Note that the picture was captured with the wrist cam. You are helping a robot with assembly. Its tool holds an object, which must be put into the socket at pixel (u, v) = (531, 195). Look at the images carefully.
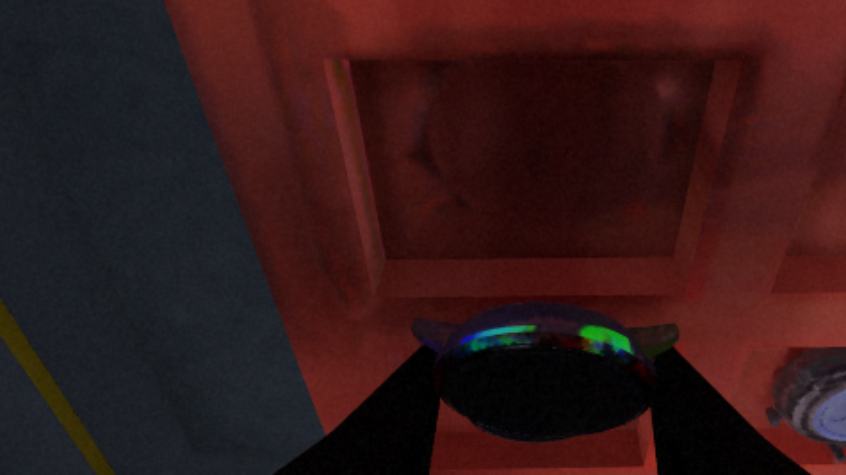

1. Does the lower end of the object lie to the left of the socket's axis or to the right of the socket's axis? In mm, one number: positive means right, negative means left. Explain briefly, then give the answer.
Leading end at (545, 344), socket at (531, 195)
Gap along the axis ≈ 10.8 mm
Pushed straight in, it lands at (544, 302)
Its miss has a component of 11.1 px right
Scale that way ≈ 4.89 px/mm
Offset = 11.1 / 4.89 = 2.3 mm
Answer: 2.3

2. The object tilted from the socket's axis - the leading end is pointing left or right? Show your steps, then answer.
Leading end at (545, 344)
10 mm back along its center line: (543, 393)
If it were straight, that would be at (547, 388)
The difference has a component of 3.5 px left
At about 5.28 px/mm, that's 3.5 / 5.28 = 0.7 mm
Its rear end leans asin(0.7 / 10) = 4° that way, so its leading end points right
Answer: Right

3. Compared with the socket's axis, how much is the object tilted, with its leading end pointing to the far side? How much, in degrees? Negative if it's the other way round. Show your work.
If it were straight, the object would be seen about 53° from end-on
It's seen about 62° from end-on
Its rear end leans 62 - 53 = 9° to the far side, so its leading end points to the near side
Answer: -9

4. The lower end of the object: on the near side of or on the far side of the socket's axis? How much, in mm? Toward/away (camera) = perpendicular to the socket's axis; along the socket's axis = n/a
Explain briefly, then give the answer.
Leading end at (545, 344), socket at (531, 195)
Gap along the axis ≈ 10.8 mm
Pushed straight in, it lands at (544, 302)
Its miss has a component of 107.4 px to the far side
Scale that way ≈ 3.57 px/mm
Offset = 107.4 / 3.57 = 30.1 mm
Answer: 30.1 mm to the far side
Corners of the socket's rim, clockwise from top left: (319, 56), (743, 58), (687, 296), (373, 296)
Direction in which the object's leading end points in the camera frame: [0.05, -0.69, 0.73]
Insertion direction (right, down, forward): [-0.01, -0.56, 0.83]
